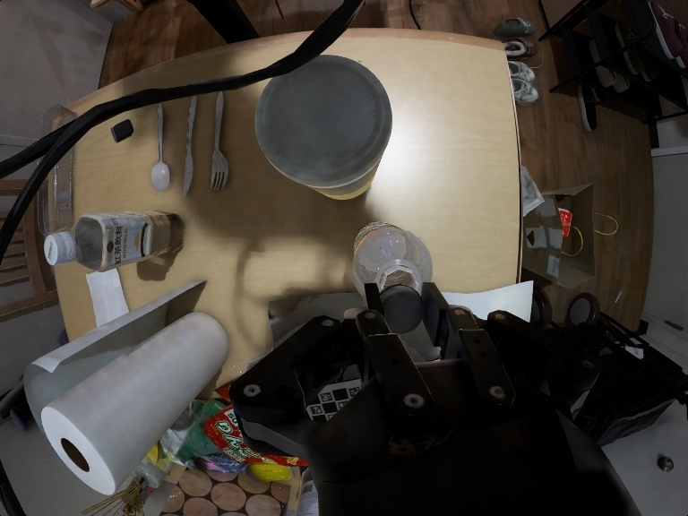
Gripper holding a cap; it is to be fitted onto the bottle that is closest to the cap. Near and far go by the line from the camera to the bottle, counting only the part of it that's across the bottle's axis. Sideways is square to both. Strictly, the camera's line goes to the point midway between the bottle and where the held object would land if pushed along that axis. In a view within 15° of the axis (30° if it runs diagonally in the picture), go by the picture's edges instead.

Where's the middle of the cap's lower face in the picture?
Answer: [398, 308]

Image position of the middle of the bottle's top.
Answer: [400, 286]

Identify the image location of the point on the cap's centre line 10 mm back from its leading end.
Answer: [401, 312]

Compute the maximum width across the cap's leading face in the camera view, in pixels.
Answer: 50 px

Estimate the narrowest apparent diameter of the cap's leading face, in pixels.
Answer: 48 px

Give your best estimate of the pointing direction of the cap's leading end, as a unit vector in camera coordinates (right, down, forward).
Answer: [0.00, -0.06, 1.00]

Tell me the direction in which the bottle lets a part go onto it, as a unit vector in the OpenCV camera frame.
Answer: [0.05, -0.16, 0.99]

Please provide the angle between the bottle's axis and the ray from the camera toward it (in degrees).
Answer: 16°

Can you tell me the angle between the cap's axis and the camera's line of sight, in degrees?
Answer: 17°

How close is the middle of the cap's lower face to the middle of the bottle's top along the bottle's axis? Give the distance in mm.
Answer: 17.8 mm

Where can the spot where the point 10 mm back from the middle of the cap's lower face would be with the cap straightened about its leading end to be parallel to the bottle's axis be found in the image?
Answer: [400, 314]

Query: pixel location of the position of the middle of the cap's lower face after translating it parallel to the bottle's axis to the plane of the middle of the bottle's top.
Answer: [394, 299]

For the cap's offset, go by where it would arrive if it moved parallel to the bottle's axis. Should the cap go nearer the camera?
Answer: Yes

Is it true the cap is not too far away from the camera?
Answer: No

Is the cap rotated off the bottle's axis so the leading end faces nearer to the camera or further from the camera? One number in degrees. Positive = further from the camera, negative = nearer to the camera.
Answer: +4

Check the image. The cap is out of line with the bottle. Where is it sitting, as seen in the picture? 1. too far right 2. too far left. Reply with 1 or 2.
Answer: 2

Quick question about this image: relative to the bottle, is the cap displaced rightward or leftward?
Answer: It's displaced leftward.

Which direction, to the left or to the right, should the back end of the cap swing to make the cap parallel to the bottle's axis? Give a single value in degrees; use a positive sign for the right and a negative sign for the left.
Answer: -5
